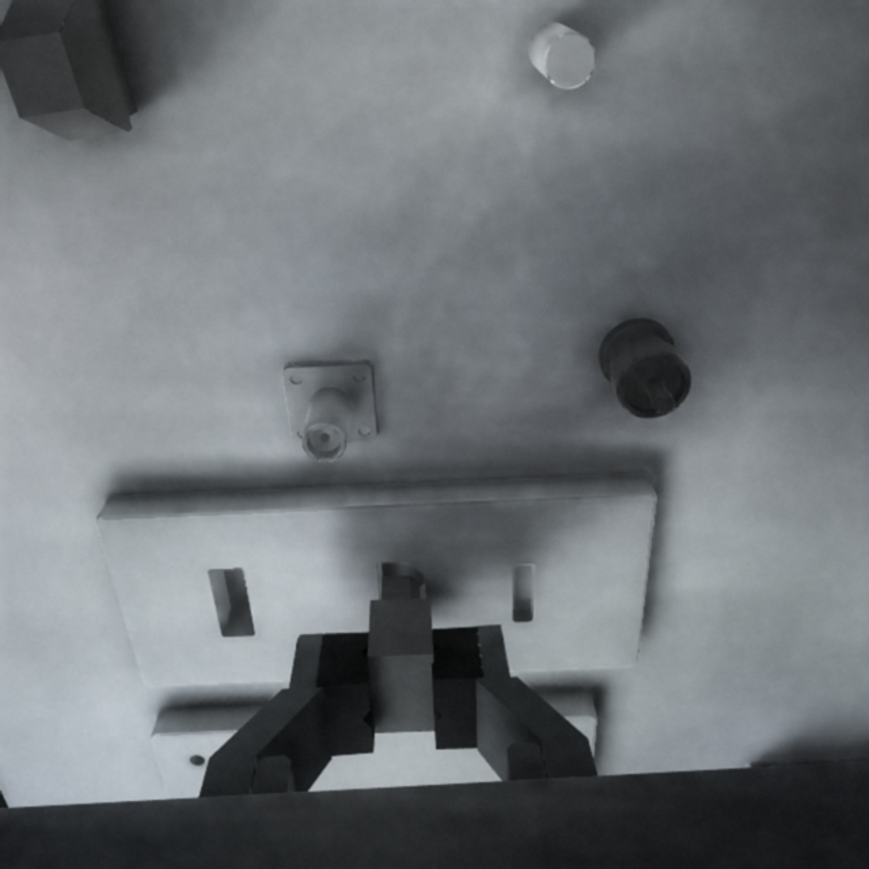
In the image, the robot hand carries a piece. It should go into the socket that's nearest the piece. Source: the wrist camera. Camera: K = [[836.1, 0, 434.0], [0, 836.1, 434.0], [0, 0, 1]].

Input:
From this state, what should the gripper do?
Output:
Move the piece 1.5 mm toward the camera. Then guide it straight in.
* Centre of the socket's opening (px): (401, 596)
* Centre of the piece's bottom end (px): (401, 604)
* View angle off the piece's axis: 41 degrees
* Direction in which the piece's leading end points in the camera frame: [-0.04, -0.50, 0.87]
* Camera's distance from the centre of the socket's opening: 18.8 cm
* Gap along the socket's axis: 1.1 mm
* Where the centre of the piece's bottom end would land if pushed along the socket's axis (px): (401, 601)
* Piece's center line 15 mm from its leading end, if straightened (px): (400, 654)
